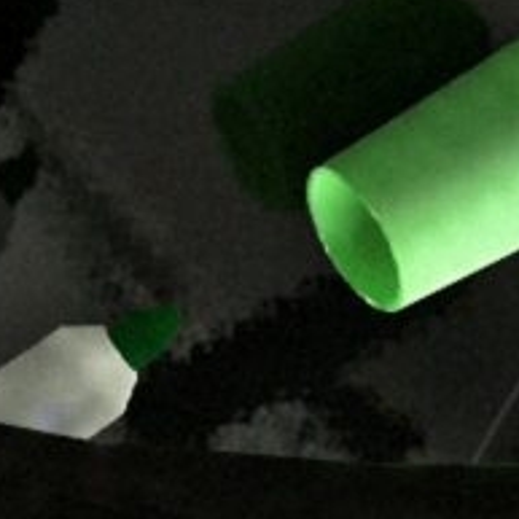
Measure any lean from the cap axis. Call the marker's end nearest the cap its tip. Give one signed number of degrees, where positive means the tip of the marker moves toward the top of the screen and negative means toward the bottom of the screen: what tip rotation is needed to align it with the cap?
-5

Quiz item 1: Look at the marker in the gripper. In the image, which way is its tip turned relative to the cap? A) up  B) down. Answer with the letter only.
A

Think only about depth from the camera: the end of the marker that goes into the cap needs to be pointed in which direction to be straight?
Away from the camera

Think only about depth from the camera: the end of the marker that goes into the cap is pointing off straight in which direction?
Toward the camera

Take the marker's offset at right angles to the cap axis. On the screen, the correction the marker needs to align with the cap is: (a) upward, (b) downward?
(b) downward

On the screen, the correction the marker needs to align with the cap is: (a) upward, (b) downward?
(b) downward

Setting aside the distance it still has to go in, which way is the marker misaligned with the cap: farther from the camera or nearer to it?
Nearer
